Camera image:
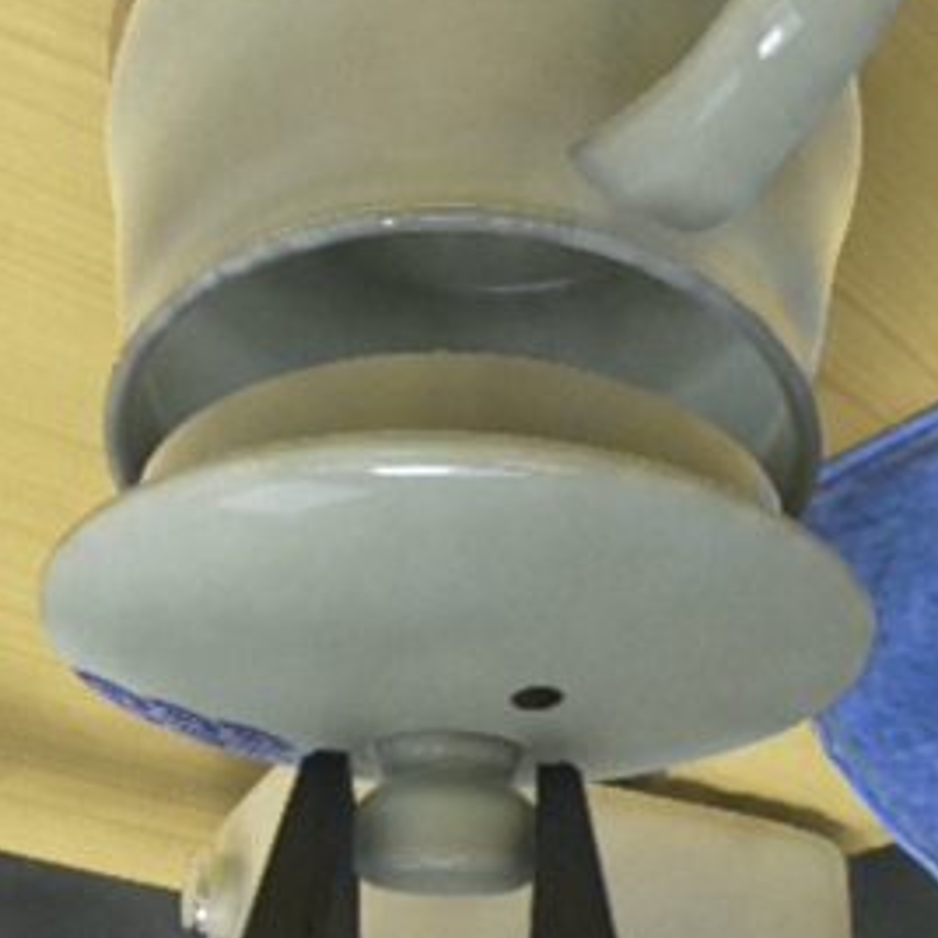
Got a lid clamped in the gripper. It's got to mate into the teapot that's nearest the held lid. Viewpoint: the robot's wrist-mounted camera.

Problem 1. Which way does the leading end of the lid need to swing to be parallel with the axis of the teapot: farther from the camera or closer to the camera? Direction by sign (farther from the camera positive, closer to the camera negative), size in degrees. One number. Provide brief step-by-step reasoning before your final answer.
If it were straight, the lid would be seen about 57° from end-on
It's seen about 62° from end-on
Its rear end leans 62 - 57 = 5° farther from the camera, so its leading end points closer to the camera
Answer: 5
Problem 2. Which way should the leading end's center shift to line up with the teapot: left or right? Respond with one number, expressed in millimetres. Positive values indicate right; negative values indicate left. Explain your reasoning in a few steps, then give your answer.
Leading end at [459, 537], teapot at [458, 491]
Gap along the axis ≈ 6.6 mm
Pushed straight in, it lands at [462, 471]
Its miss has a component of 2.7 px right
Scale that way ≈ 11.78 px/mm
Offset = 2.7 / 11.78 = 0.2 mm
Answer: -0.2
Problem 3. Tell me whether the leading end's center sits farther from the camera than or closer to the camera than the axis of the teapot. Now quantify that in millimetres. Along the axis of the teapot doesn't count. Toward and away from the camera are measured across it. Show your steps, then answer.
Leading end at [459, 537], teapot at [458, 491]
Gap along the axis ≈ 6.6 mm
Pushed straight in, it lands at [462, 471]
Its miss has a component of 19.5 px closer to the camera
Scale that way ≈ 6.88 px/mm
Offset = 19.5 / 6.88 = 2.8 mm
Answer: closer, 2.8 mm
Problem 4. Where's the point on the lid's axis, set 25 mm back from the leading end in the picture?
[446, 844]
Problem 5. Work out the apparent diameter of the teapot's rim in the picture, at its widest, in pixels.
677 px
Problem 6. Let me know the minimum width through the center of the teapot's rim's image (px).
406 px
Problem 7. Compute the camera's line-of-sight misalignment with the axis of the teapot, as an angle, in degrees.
55°
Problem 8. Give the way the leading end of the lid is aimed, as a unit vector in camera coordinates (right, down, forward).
[0.01, -0.95, 0.30]
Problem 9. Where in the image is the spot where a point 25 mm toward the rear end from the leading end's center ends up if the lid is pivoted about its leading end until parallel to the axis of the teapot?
[445, 836]
